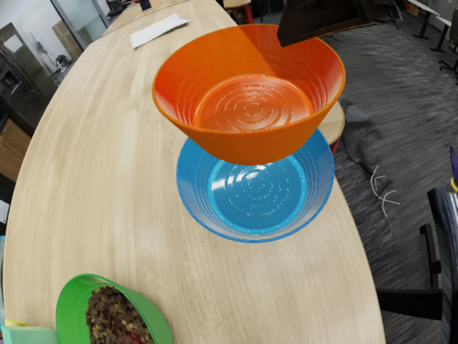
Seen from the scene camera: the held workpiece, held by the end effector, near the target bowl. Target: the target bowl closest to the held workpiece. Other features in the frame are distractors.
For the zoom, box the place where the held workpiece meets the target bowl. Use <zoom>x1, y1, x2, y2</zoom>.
<zoom>120, 10, 400, 290</zoom>
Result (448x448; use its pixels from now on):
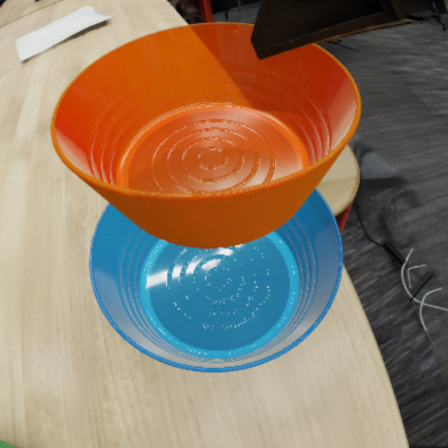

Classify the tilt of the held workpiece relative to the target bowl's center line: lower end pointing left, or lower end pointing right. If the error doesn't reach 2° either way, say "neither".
neither

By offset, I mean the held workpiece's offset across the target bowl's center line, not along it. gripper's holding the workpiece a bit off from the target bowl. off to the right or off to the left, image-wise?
to the right

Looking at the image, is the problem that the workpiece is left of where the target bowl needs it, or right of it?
It's right of it.

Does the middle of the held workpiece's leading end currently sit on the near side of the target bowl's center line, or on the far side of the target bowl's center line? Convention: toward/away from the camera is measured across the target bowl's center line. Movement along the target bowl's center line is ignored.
far side

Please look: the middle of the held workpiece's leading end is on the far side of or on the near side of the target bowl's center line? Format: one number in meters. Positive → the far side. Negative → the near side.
0.034

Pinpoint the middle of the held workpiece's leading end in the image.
(212, 163)

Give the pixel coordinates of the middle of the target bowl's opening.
(214, 237)

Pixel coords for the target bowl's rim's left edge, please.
(93, 249)

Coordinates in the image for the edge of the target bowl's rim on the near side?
(223, 368)

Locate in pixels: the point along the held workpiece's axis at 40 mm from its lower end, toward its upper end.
(203, 94)

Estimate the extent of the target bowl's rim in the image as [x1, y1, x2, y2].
[93, 150, 338, 365]

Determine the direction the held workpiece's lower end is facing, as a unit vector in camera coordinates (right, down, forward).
[0.17, 0.46, 0.87]

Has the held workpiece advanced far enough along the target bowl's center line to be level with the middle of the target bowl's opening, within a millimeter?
no

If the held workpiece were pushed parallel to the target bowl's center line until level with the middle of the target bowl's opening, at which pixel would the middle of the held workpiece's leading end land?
(214, 181)
